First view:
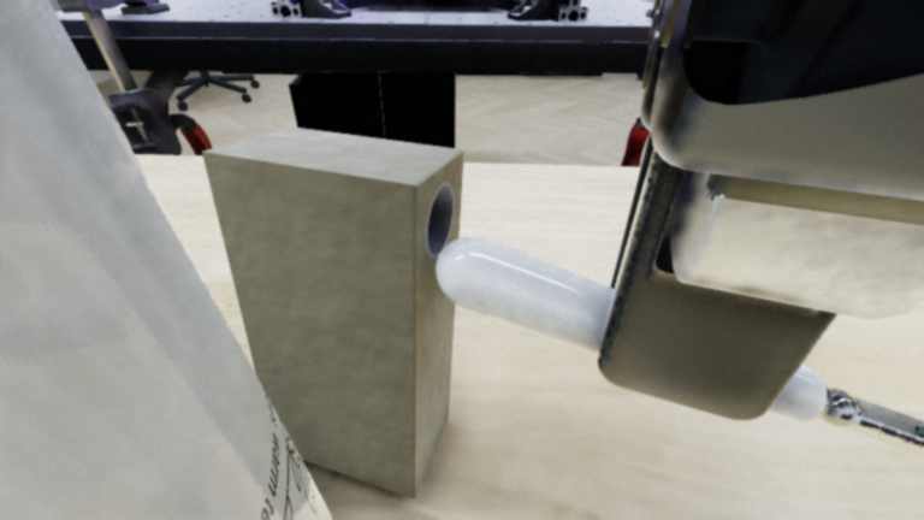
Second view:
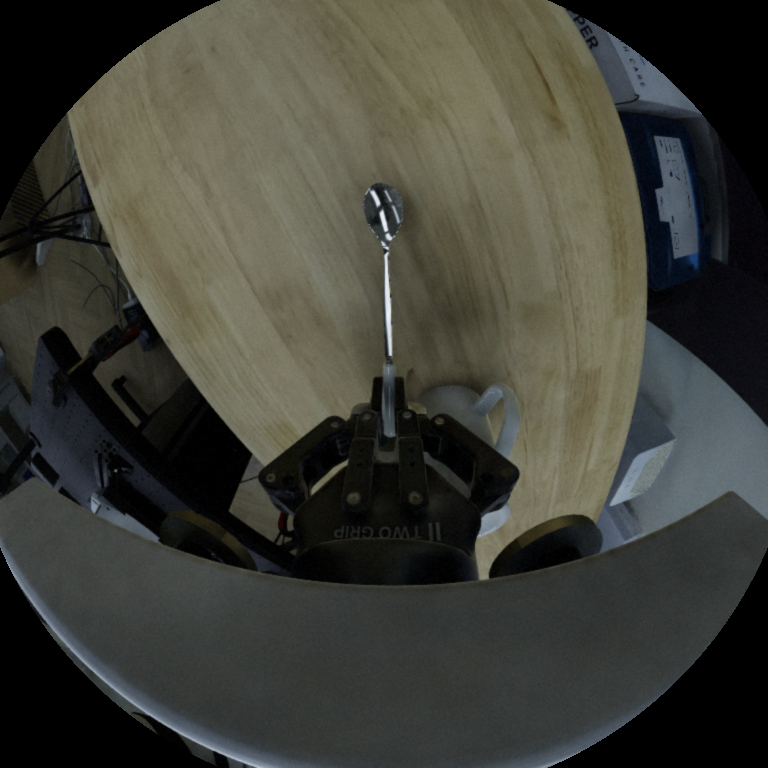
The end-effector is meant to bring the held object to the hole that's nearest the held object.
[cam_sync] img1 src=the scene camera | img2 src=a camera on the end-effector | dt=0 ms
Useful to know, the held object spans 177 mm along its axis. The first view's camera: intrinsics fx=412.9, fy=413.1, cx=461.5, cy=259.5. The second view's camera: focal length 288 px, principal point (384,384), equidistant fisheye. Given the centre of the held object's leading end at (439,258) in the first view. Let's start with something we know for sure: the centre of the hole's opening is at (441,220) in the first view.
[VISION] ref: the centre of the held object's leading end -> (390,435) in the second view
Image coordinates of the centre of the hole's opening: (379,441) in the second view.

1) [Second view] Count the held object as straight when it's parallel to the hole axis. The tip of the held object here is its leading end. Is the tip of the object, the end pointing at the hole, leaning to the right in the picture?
No
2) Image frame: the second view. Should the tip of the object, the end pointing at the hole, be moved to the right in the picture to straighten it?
Yes
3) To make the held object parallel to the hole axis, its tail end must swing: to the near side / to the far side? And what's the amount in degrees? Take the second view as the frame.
Near side, 6 deg
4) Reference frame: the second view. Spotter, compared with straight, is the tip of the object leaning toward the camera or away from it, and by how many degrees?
Toward the camera, 6°
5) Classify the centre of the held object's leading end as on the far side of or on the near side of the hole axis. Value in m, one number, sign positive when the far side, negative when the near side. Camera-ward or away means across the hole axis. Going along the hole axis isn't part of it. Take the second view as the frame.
0.001
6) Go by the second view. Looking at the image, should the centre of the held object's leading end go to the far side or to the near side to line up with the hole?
Near side
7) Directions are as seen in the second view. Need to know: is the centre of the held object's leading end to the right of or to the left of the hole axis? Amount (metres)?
Right, 0.009 m
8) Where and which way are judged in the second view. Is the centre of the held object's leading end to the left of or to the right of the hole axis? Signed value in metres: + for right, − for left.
0.009
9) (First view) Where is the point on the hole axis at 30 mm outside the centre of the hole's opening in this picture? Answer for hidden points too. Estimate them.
(599,248)
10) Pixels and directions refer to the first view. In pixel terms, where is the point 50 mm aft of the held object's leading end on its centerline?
(733,367)
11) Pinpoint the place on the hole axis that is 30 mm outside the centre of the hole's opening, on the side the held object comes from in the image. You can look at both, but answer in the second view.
(374,412)
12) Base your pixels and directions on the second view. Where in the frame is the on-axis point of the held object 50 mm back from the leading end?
(389,378)
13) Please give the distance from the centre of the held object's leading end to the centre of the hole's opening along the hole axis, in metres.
0.003 m
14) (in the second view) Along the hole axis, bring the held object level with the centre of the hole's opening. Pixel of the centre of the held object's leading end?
(390,438)
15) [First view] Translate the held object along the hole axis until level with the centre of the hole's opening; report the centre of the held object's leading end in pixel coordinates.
(424,255)
